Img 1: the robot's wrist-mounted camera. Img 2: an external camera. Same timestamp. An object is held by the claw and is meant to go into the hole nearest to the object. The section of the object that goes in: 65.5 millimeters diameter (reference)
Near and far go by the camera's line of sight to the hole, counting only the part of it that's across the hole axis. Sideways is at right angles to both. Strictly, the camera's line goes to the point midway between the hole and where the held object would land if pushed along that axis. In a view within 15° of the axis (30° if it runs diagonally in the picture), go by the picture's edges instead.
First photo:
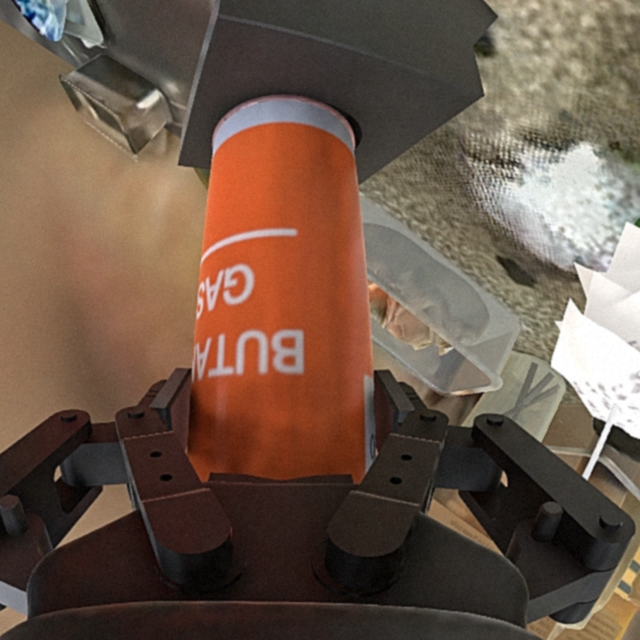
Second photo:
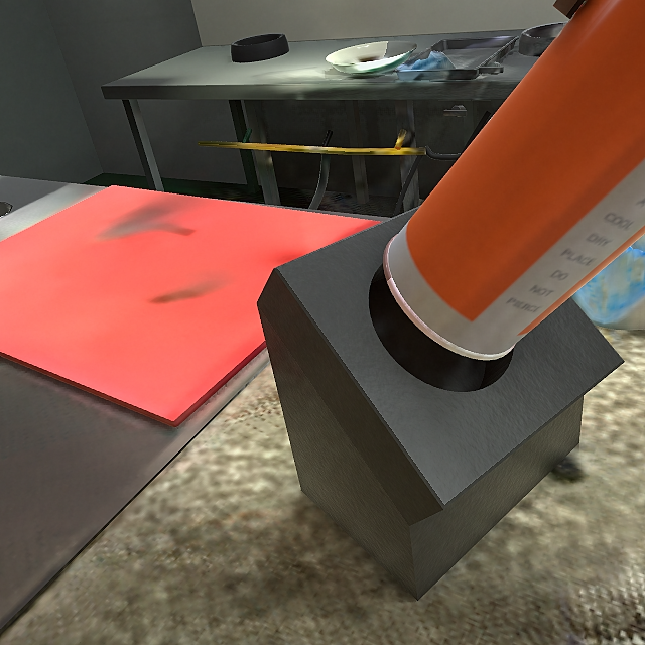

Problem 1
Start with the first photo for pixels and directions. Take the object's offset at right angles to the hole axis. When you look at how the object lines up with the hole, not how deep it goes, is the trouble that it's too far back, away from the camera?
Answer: No
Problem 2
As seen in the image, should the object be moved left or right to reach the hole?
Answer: Right
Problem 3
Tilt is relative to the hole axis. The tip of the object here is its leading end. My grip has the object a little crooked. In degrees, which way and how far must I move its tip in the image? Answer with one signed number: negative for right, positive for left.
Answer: -2°
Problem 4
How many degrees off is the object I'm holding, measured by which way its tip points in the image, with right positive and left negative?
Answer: -2°
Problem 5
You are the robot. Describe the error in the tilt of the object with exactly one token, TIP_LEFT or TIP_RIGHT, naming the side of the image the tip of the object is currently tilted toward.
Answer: TIP_LEFT
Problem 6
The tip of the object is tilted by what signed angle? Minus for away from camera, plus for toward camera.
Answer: -14°
